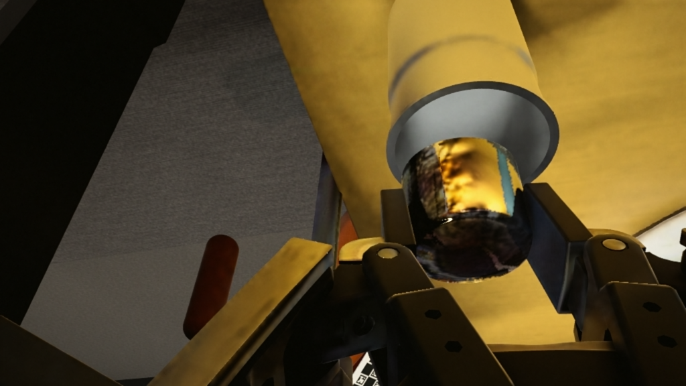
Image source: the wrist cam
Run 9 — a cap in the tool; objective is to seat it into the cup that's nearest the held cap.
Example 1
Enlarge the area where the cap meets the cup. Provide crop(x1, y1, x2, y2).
crop(270, 0, 610, 340)
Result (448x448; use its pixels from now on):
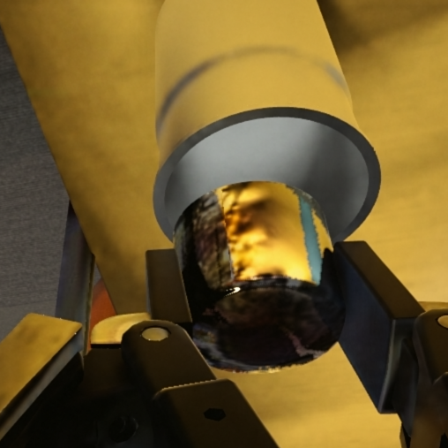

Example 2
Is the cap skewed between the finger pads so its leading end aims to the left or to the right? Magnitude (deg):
right, 2 deg

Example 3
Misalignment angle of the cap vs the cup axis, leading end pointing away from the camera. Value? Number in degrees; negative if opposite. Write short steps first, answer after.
Leading end at (248, 232)
30 mm back along its center line: (261, 332)
If it were straight, that would be at (262, 330)
The difference has a component of 2.0 px further from the camera
At about 2.62 px/mm, that's 2.0 / 2.62 = 0.8 mm
Its tail end leans asin(0.8 / 30) = 2° that way, so its leading end points nearer to the camera
Answer: -2

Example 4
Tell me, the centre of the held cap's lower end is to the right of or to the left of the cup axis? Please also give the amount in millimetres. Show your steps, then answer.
Leading end at (248, 232), cup at (263, 195)
Gap along the axis ≈ 12.4 mm
Pushed straight in, it lands at (243, 198)
Its miss has a component of 20.9 px to the left
Scale that way ≈ 3.94 px/mm
Offset = 20.9 / 3.94 = 5.3 mm
Answer: left, 5.3 mm
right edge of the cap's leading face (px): (325, 220)
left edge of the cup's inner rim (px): (165, 211)
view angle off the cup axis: 44 deg
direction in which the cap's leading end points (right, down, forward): [0.04, -0.76, 0.65]
